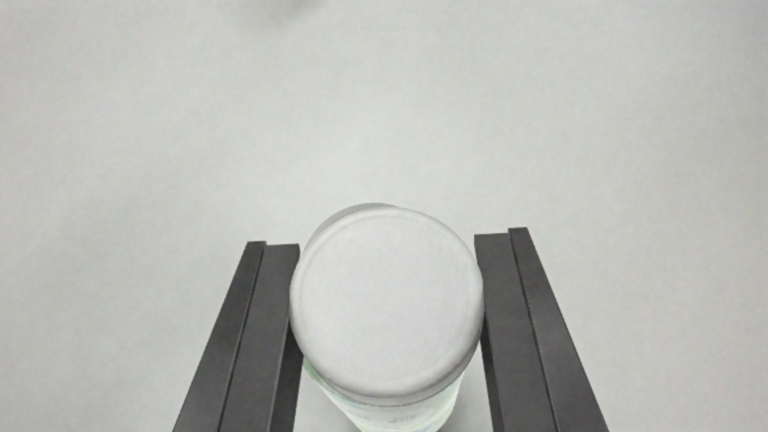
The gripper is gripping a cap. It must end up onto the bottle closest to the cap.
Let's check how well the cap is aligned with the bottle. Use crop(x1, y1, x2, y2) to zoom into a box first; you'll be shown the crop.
crop(160, 0, 590, 430)
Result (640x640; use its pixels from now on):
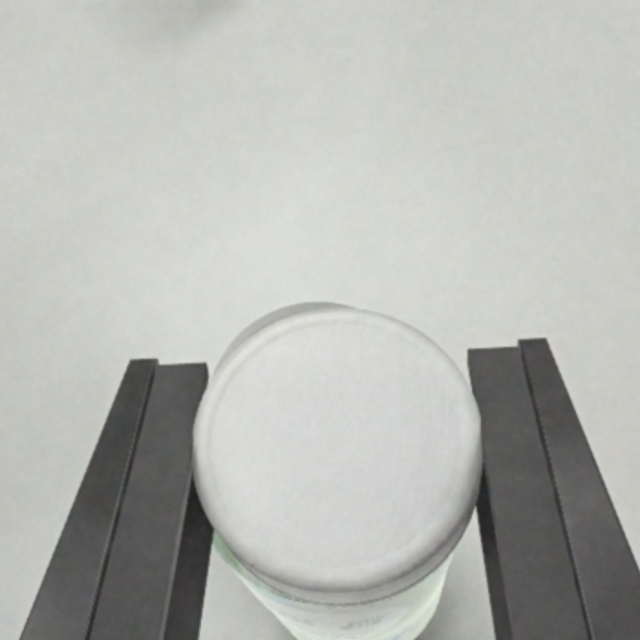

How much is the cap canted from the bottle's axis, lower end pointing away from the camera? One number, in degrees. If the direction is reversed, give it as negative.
1

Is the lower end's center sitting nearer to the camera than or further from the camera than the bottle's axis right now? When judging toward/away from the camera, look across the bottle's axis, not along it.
Nearer
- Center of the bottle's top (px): (315, 400)
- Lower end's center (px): (341, 463)
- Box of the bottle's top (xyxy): [207, 301, 424, 509]
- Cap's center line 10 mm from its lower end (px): (336, 445)
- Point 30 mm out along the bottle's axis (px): (297, 326)
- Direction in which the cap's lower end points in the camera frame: [0.07, 0.39, 0.92]
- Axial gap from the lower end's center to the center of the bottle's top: 7.3 mm
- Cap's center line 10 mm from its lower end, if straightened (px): (337, 444)
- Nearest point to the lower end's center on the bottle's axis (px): (311, 385)
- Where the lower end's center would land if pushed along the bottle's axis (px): (343, 475)
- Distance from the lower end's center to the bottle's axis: 13.1 mm
